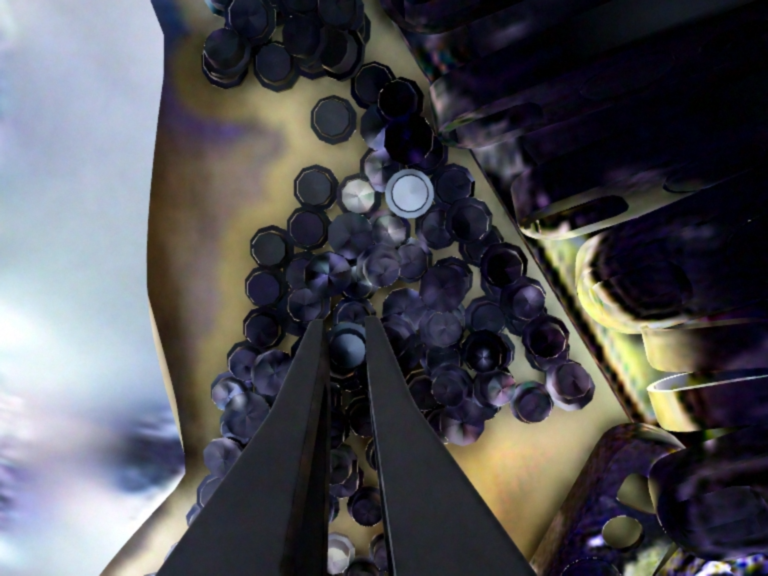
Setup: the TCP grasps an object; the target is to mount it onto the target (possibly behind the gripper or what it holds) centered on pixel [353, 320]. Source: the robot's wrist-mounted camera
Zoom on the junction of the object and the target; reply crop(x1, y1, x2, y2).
crop(300, 290, 410, 400)
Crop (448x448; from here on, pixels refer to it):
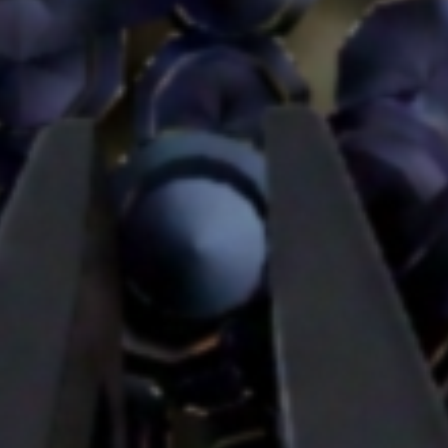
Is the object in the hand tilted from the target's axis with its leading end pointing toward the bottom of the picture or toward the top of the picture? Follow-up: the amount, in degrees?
Up, 4°
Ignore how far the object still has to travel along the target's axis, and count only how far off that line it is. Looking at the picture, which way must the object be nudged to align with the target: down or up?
Up
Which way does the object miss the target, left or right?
left
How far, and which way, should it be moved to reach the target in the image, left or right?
0.9 mm right
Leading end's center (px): (196, 221)
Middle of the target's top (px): (218, 125)
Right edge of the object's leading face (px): (296, 219)
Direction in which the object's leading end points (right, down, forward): [-0.05, -0.22, 0.97]
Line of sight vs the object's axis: 19°
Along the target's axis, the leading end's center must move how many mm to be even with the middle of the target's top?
Hard to tell when looking along the axis: roughly 5 to 20 mm. A side view would settle it.
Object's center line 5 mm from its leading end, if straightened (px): (189, 242)
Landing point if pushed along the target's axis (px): (205, 191)
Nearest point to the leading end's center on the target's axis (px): (209, 152)
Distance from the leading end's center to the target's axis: 4.8 mm
